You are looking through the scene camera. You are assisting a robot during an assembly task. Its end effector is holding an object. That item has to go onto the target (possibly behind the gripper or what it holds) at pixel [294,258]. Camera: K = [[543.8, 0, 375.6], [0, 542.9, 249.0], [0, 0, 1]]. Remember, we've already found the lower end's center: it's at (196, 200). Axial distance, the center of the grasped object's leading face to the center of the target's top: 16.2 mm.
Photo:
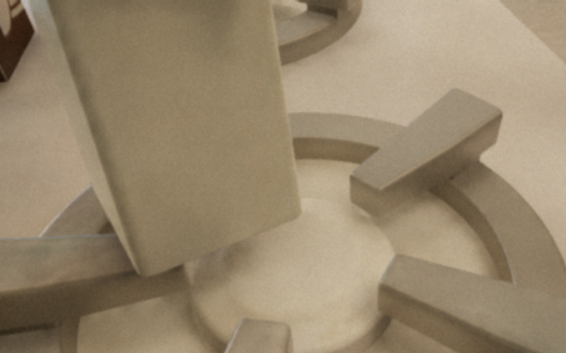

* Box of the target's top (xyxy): [216, 204, 371, 322]
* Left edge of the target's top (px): (215, 274)
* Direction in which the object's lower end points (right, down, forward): [-0.03, 0.72, 0.69]
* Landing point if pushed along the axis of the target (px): (212, 251)
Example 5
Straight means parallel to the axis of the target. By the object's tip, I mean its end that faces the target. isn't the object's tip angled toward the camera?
yes
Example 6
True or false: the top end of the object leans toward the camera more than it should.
False
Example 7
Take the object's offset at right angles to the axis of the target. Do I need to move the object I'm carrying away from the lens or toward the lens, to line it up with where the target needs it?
I need to move it toward the lens.
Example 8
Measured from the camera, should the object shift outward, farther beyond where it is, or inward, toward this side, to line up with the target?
Inward
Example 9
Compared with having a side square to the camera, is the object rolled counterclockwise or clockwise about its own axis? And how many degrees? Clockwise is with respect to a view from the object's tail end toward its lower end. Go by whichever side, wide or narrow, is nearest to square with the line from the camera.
13° counterclockwise
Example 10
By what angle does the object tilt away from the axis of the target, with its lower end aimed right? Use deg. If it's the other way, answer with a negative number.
-2
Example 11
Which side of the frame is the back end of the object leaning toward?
Right
